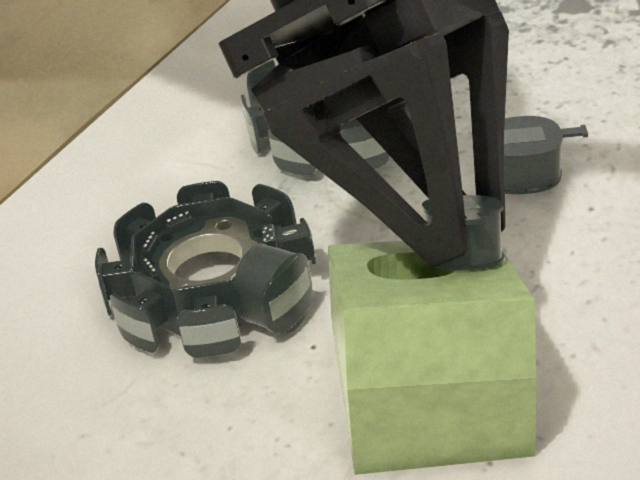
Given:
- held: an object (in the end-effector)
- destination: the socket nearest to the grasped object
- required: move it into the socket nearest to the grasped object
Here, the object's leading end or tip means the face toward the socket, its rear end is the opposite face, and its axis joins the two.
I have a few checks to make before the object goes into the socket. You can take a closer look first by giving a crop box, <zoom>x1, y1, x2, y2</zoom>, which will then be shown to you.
<zoom>240, 50, 590, 400</zoom>
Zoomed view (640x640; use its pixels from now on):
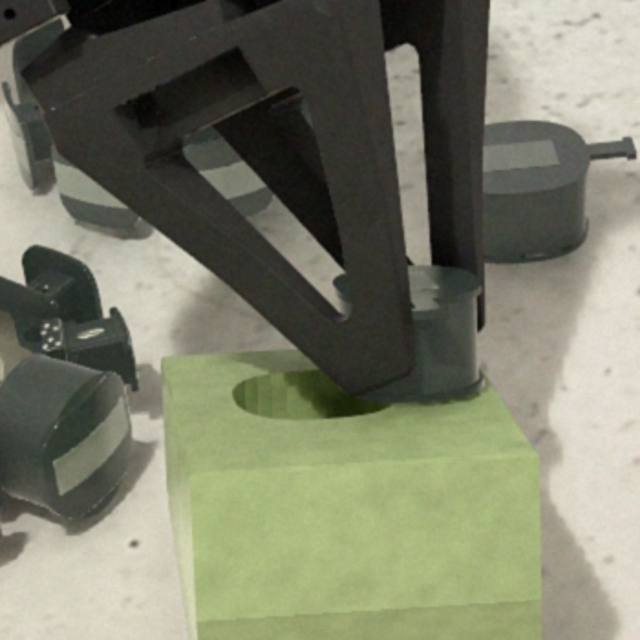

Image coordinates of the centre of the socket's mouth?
(314, 393)

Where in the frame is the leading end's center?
(409, 382)

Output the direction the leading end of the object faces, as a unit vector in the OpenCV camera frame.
[0.05, 0.97, 0.22]

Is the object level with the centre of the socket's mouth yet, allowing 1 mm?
Yes

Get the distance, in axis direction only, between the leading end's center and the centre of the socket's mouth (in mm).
0.4 mm

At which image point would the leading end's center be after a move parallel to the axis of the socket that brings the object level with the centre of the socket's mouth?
(409, 384)

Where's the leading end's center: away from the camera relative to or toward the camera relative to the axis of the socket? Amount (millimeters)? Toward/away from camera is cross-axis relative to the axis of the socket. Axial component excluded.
Away, 4.8 mm

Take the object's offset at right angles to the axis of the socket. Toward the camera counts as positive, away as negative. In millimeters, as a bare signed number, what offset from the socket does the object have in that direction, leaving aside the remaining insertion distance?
-4.8

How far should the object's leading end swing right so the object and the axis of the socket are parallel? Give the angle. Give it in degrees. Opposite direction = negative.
0

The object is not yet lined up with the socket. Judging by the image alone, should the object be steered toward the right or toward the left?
Toward the left

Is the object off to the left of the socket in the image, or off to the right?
It's off to the right.

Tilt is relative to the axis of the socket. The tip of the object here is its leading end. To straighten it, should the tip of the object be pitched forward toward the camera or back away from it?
The tip should be pitched back away from the camera.
